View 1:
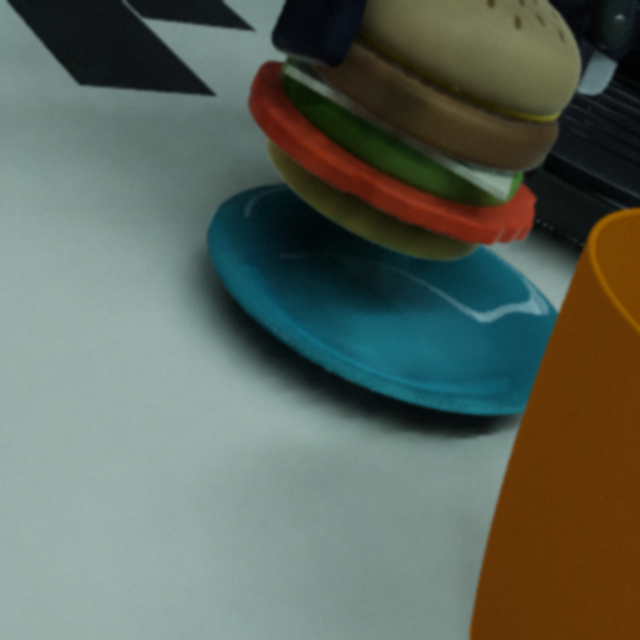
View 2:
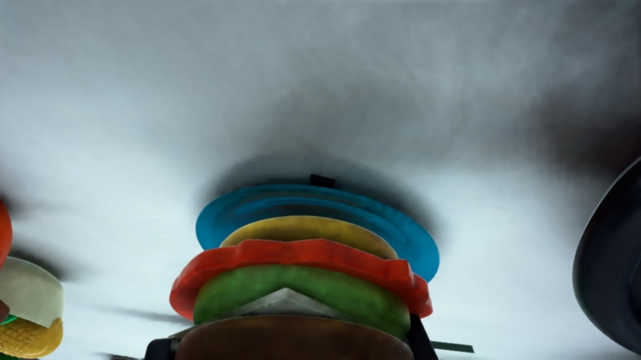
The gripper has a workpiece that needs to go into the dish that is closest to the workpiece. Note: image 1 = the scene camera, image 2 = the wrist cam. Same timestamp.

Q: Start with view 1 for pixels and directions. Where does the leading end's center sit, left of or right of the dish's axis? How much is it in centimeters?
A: 1.56 cm left

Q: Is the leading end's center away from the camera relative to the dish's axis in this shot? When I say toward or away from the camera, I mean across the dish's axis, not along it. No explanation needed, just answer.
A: yes

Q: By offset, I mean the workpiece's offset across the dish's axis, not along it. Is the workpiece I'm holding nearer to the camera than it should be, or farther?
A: It's farther than it should be.

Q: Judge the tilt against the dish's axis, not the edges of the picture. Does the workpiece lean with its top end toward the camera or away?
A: away

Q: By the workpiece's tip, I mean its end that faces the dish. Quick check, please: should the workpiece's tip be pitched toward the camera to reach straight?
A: No

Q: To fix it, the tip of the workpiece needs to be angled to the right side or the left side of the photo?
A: It needs to be angled to the right side.

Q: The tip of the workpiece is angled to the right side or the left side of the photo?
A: It is angled to the left side.

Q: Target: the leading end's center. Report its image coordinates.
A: (367, 199)

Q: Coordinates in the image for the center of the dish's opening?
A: (396, 285)

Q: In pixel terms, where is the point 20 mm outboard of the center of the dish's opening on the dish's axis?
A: (426, 218)

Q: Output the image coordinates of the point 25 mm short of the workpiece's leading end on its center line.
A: (411, 114)

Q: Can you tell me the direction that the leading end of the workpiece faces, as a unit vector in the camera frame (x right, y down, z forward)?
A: [-0.42, 0.79, 0.44]

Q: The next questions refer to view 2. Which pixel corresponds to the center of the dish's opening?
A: (314, 259)

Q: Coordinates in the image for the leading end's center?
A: (307, 258)

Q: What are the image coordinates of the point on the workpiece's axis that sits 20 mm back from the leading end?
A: (304, 317)

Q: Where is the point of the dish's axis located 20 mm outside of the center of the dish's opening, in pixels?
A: (306, 307)

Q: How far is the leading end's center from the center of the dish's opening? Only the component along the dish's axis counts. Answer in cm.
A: 1.10 cm

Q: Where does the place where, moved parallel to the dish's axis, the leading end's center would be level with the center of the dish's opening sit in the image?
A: (312, 231)

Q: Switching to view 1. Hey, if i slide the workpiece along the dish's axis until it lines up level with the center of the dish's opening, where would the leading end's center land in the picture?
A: (352, 235)

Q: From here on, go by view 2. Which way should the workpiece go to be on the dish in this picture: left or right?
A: right

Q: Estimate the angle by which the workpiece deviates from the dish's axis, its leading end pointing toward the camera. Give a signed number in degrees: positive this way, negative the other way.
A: -1

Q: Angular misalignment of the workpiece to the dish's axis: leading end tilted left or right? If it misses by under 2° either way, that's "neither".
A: left

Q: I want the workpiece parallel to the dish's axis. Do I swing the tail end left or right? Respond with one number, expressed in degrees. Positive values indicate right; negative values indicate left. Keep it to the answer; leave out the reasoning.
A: -6
